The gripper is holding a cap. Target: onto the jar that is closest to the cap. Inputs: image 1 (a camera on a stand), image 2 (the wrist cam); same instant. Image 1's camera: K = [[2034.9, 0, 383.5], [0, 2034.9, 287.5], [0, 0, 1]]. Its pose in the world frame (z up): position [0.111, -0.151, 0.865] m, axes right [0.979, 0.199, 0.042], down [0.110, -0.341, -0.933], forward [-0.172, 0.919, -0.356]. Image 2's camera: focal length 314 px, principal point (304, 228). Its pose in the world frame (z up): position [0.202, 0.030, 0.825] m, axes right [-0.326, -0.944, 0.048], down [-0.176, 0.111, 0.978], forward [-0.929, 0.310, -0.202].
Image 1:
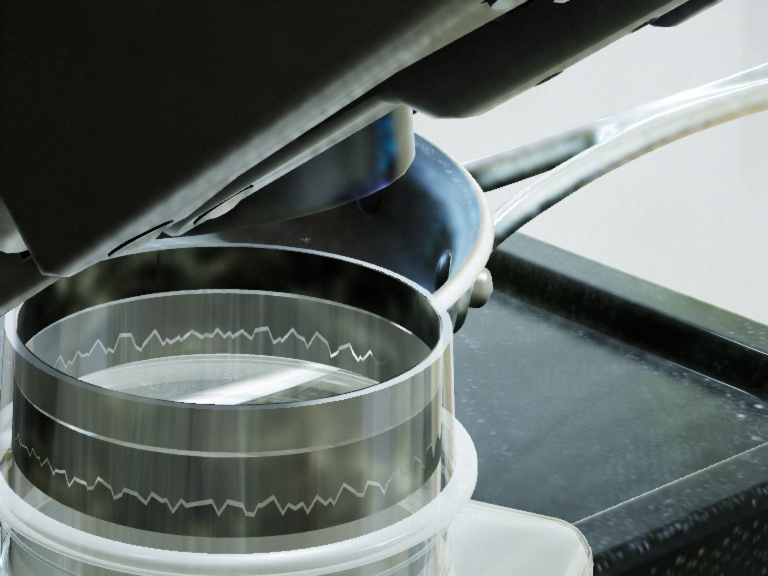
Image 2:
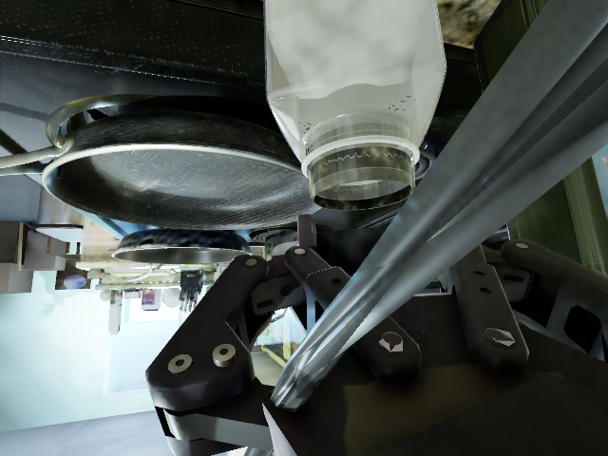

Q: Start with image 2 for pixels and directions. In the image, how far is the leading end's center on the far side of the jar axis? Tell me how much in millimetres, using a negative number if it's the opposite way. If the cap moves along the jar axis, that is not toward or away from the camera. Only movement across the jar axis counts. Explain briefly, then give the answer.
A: Image 2: leading end at (365, 231), jar at (361, 197)
Image 1: leading end at (161, 174), jar at (230, 317)
Let g be the gap along the axis, d the offset away from image 2's camera, and s the offset to the right in image 2
s ≈ 0.2 mm
In image 2 it looks 17.0 mm out along the axis: 0.96 g + 0.28 d = 17.0
In image 1 it looks -7.7 mm across the axis (right is positive): -0.92 d - 0.38 s = -7.7
Solving: g = 15.3 mm, d = 8.3 mm
Answer: 8.3

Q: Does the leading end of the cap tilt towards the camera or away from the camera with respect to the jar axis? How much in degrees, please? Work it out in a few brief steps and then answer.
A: If it were straight, the cap would be seen about 80° from end-on
It's seen about 87° from end-on
Its back end leans 87 - 80 = 7° away from the camera, so its leading end points towards the camera
Answer: Towards, 7 degrees

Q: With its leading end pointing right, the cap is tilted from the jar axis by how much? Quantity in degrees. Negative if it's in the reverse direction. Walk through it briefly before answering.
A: Leading end at (365, 231)
10 mm back along its center line: (366, 252)
If it were straight, that would be at (367, 252)
The difference has a component of 0.7 px left
At about 2.1 px/mm, that's 0.7 / 2.1 = 0.3 mm
Its back end leans asin(0.3 / 10) = 2° that way, so its leading end points right
Answer: 2

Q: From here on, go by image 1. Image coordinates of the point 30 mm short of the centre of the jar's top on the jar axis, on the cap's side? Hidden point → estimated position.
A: (234, 49)

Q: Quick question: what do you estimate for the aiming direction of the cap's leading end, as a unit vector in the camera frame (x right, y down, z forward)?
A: [0.06, 0.95, 0.29]

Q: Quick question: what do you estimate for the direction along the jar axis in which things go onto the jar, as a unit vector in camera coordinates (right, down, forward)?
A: [-0.04, 0.93, 0.36]

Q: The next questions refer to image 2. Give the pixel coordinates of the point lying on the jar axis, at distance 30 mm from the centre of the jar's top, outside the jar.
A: (367, 260)

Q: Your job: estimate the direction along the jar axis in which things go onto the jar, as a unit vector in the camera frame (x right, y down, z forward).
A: [-0.05, -0.98, 0.20]

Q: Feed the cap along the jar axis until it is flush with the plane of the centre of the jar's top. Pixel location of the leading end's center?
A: (362, 201)

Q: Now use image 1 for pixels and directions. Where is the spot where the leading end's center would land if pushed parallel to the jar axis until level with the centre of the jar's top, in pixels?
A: (160, 306)

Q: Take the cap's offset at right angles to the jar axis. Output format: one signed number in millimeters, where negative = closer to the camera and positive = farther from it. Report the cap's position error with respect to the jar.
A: 3.1

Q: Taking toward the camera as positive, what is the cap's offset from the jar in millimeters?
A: -3.1 mm
